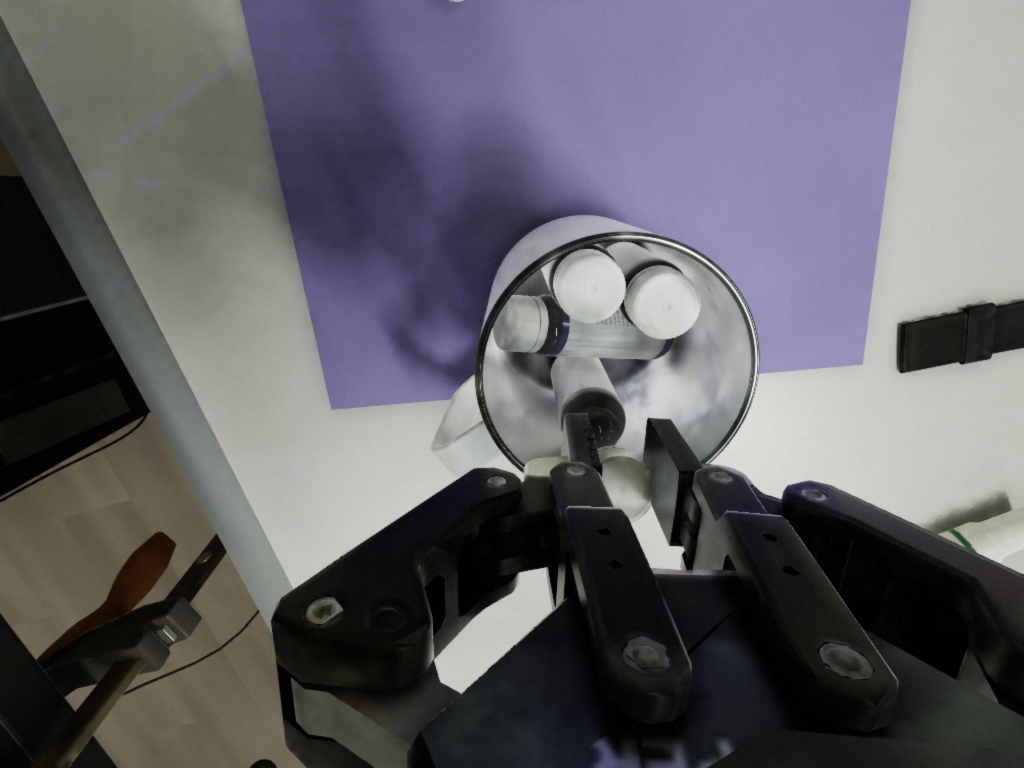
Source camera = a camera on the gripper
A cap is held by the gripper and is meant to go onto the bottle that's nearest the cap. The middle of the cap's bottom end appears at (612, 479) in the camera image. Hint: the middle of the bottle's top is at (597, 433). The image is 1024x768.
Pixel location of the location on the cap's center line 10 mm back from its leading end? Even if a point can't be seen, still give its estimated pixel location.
(617, 487)
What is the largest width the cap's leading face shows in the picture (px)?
69
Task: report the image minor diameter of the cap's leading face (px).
66
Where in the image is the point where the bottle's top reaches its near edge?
(590, 413)
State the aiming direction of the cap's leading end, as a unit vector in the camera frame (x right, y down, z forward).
[0.02, -0.09, 1.00]
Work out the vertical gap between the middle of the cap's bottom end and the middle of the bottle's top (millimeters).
22.3
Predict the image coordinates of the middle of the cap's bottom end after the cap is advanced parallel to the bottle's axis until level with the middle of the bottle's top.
(601, 447)
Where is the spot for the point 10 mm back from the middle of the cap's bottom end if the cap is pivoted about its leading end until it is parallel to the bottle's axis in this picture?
(617, 495)
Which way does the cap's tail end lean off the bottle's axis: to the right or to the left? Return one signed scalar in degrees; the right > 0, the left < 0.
4
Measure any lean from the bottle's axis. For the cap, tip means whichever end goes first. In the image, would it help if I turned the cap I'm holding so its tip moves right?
Yes
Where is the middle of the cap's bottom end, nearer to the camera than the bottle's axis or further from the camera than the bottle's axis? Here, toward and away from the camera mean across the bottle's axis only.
further
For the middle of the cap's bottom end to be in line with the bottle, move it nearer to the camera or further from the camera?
nearer
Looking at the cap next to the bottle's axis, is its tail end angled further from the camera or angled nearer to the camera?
nearer
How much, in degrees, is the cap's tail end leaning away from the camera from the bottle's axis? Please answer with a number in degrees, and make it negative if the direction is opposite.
-14
